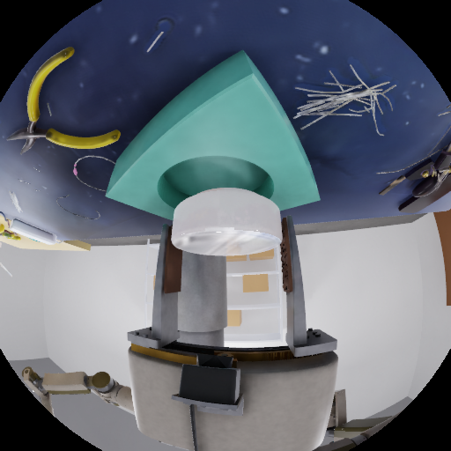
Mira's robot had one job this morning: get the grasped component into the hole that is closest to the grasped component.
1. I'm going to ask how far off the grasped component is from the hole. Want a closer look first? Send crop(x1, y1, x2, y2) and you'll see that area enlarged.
crop(90, 90, 350, 350)
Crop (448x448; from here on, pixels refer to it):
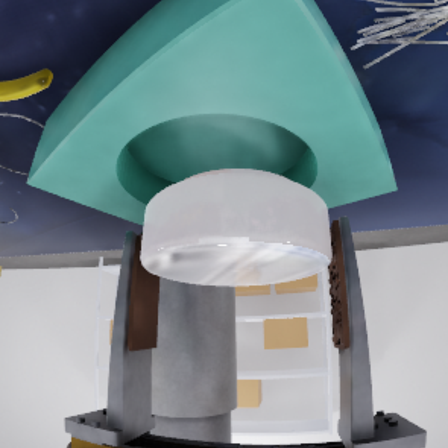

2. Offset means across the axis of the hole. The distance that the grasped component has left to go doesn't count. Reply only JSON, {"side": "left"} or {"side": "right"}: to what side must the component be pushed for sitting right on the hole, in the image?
{"side": "left"}

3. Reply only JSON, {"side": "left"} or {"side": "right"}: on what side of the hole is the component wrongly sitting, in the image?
{"side": "right"}

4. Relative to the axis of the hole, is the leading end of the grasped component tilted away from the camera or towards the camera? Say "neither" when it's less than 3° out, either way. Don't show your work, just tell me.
neither

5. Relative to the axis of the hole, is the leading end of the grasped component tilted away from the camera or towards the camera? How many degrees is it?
1° away

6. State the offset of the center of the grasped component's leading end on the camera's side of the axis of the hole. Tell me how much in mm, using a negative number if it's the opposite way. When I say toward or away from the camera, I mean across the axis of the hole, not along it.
-17

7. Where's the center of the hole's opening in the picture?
[216, 181]

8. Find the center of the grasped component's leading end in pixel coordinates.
[236, 205]

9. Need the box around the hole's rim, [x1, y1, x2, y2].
[115, 113, 317, 218]

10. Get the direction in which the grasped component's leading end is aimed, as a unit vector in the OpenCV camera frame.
[0.00, -0.94, 0.34]

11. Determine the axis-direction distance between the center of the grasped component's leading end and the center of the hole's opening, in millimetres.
3

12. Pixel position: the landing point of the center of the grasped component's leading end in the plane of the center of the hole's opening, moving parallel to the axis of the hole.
[236, 198]
